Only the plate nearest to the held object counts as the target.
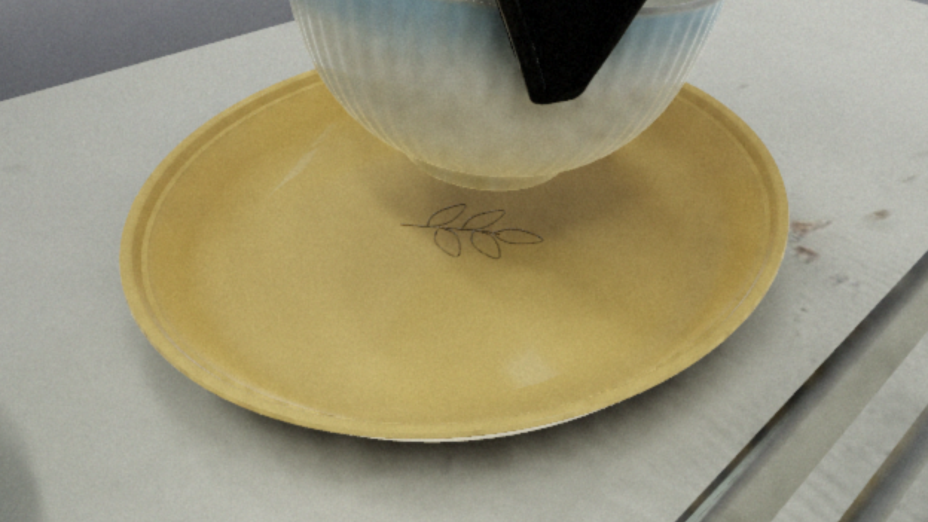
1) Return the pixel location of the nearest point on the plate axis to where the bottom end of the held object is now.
(458, 159)

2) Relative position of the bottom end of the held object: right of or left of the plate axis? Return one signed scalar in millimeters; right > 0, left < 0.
8

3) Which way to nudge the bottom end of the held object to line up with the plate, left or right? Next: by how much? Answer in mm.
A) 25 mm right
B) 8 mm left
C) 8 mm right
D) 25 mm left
B

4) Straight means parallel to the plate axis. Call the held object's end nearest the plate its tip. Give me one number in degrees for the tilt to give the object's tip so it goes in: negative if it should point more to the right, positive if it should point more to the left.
-9°

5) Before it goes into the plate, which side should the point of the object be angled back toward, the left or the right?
It should be angled back toward the right.

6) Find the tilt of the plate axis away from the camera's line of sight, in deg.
57 deg

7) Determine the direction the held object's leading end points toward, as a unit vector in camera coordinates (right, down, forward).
[-0.13, 0.85, 0.50]

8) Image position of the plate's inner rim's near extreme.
(473, 421)

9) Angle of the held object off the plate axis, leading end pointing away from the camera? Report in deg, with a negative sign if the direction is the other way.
-5

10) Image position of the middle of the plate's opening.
(460, 172)

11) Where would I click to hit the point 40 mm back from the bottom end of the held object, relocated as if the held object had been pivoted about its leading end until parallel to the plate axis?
(476, 30)

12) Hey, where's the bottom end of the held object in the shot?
(484, 153)

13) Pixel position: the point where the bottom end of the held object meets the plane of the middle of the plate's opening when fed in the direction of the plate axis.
(485, 166)

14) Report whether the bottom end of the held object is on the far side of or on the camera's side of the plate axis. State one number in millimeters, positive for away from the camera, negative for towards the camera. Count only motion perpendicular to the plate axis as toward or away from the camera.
2

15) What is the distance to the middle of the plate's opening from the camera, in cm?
23.2 cm

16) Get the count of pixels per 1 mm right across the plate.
3.2
